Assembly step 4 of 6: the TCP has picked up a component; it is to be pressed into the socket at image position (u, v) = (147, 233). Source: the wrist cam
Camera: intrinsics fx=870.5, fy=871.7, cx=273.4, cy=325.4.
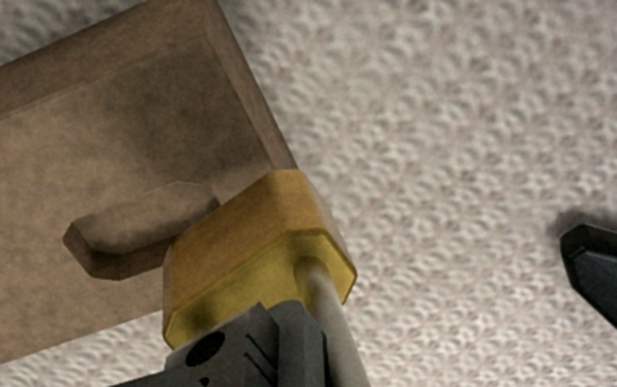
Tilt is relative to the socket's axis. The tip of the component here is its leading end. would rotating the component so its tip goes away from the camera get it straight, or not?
no

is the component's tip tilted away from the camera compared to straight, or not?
yes

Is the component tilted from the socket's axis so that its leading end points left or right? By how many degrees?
left, 2°

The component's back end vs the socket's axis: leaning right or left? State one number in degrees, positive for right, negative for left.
2

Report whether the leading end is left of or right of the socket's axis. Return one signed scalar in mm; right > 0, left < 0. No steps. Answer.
21.9

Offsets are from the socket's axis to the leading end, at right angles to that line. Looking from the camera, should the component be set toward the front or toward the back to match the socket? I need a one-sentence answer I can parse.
It should be set toward the back.

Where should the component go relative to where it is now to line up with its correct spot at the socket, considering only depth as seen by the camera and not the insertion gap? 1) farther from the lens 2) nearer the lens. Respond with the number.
1

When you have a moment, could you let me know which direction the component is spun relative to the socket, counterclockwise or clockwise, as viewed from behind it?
Counterclockwise

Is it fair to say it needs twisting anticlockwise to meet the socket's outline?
No
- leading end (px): (246, 237)
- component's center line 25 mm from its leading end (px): (256, 291)
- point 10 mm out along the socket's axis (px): (145, 262)
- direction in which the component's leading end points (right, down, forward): [-0.10, -0.49, 0.87]
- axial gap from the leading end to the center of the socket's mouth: 19.8 mm
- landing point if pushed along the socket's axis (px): (243, 179)
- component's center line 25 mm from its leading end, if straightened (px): (250, 324)
